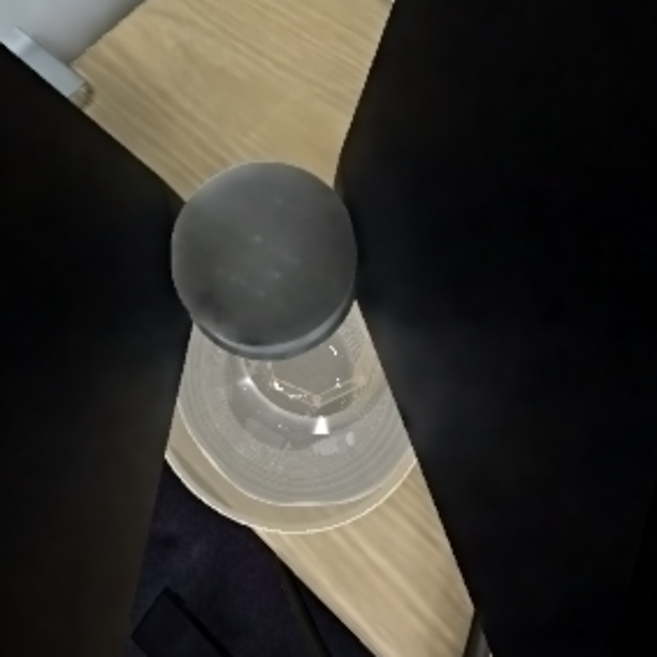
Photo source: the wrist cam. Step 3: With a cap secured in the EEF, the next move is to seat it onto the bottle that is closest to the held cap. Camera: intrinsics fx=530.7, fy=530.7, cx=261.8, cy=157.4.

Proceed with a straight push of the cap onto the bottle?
No. Swing the cap's back end 4° right, pivoting on its leading end. Move the cap 0.0075 m right and 0.0096 m down in the image. Then push it straight on.
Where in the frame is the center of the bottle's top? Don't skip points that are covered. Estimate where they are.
(315, 332)
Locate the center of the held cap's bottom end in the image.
(268, 265)
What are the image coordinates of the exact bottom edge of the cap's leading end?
(268, 361)
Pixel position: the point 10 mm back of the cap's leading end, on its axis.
(262, 248)
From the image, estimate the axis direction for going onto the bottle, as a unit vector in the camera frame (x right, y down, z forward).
[0.02, 0.41, 0.91]
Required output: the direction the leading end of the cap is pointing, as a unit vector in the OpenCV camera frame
[0.09, 0.41, 0.91]
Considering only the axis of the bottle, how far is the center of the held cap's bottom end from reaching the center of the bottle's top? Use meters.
Can't tell exactly when looking along the axis: roughly 0.0000 to 0.0100 m. A side view would settle it.
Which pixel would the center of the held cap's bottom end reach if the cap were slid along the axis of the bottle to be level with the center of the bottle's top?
(268, 273)
